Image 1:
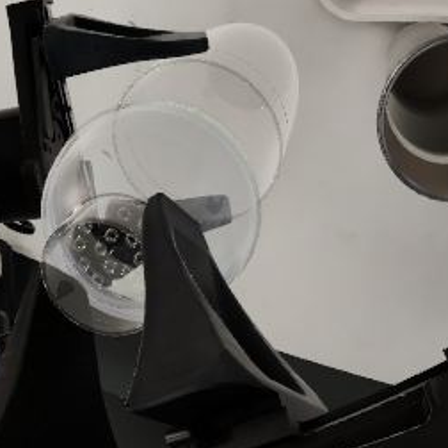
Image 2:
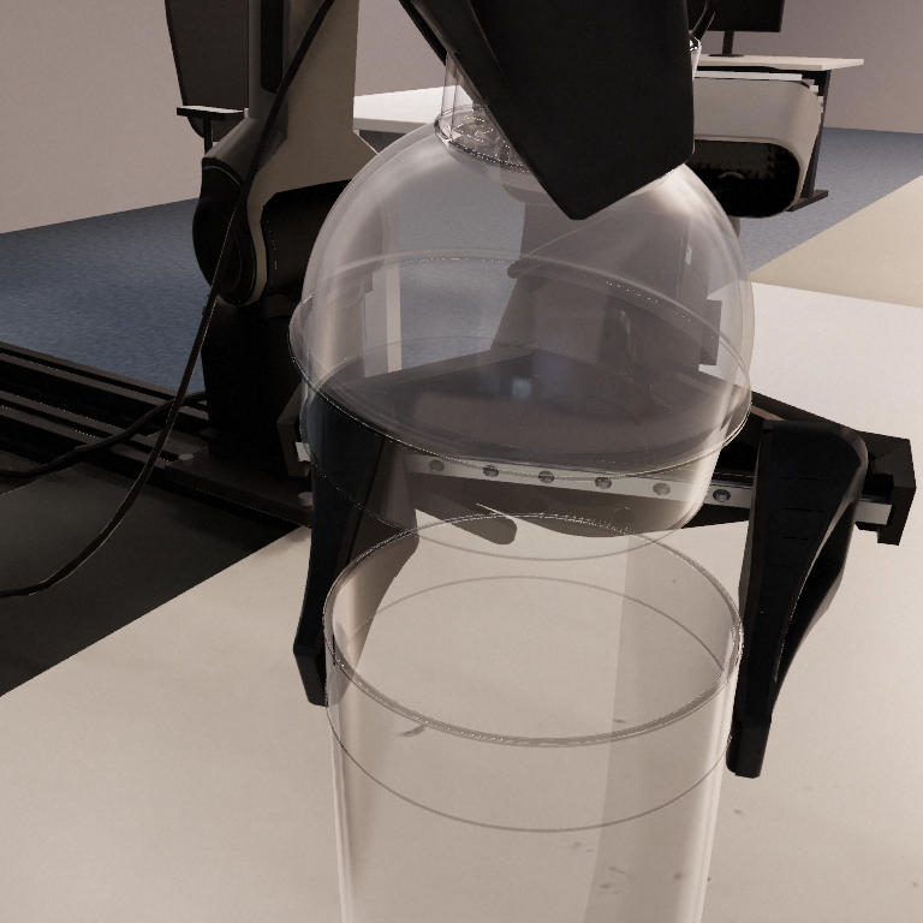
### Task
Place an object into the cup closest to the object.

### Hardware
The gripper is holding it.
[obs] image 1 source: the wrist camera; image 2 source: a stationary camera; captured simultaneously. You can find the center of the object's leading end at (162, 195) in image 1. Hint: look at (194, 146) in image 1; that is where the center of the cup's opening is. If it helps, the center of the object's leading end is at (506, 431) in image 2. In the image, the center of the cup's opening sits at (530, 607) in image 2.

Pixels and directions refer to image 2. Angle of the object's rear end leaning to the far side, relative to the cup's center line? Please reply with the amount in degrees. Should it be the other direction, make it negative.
-8

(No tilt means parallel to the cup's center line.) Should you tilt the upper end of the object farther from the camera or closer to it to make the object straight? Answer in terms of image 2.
farther

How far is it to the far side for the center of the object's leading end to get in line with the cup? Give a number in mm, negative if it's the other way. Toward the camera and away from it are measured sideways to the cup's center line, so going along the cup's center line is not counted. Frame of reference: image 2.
-5.7

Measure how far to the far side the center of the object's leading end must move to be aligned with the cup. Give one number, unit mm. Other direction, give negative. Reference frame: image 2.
-5.7

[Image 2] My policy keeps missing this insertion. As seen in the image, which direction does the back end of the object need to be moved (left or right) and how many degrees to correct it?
Left, 7 degrees

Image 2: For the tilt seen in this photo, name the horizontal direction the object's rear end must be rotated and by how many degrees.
Left, 7°

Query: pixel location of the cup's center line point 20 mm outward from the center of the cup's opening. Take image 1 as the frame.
(181, 163)

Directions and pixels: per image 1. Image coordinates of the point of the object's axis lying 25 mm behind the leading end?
(146, 216)

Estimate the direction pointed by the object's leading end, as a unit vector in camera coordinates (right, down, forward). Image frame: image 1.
[0.24, -0.27, 0.93]

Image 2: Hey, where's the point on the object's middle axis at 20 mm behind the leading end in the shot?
(522, 341)

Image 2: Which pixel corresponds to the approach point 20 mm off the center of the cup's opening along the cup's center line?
(534, 522)

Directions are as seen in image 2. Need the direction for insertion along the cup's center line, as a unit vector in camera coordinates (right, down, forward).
[-0.01, 0.91, 0.41]

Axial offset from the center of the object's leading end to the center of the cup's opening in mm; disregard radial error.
37.1 mm

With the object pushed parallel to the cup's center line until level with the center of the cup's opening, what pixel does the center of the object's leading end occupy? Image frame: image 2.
(502, 591)

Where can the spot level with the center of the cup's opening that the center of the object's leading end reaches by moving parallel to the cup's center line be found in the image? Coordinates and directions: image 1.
(187, 159)

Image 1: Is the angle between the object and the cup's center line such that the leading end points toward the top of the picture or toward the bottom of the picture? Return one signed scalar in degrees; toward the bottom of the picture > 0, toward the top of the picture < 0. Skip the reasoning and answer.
+10

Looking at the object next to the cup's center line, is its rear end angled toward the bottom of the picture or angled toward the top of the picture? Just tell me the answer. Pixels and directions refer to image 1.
Up

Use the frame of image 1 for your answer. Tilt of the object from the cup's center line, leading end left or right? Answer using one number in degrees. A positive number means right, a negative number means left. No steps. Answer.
-5
